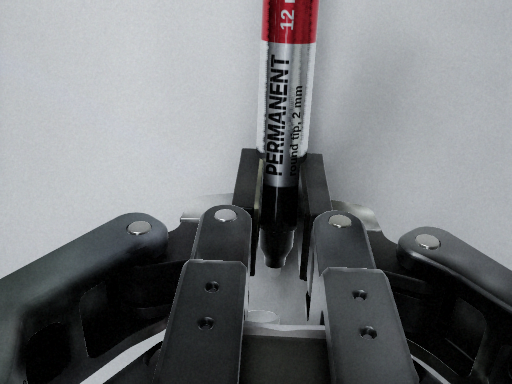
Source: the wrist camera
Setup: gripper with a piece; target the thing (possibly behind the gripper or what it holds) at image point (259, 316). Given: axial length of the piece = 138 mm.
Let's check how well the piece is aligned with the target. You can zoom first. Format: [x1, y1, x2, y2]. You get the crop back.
[160, 184, 360, 384]
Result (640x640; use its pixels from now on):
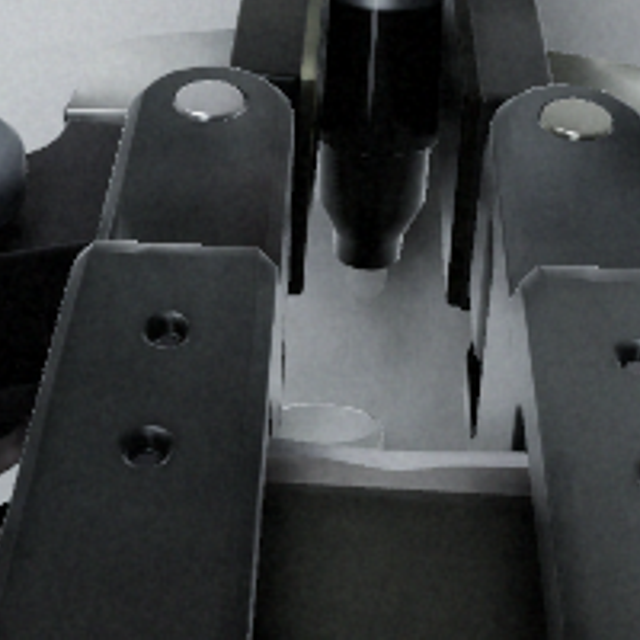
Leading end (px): (363, 302)
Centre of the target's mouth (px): (319, 423)
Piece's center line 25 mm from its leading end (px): (377, 86)
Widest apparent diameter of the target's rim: 109 px
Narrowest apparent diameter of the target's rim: 37 px
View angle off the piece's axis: 57°
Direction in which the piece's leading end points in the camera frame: [-0.04, 0.92, 0.40]
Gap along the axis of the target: 13.2 mm
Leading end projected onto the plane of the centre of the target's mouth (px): (359, 425)
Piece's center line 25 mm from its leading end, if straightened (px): (371, 64)
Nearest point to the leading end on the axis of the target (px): (323, 300)
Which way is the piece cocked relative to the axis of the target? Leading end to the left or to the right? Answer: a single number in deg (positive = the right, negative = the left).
-1
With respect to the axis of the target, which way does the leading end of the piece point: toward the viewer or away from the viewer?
Away
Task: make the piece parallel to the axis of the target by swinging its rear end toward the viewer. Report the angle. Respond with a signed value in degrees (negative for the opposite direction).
-18
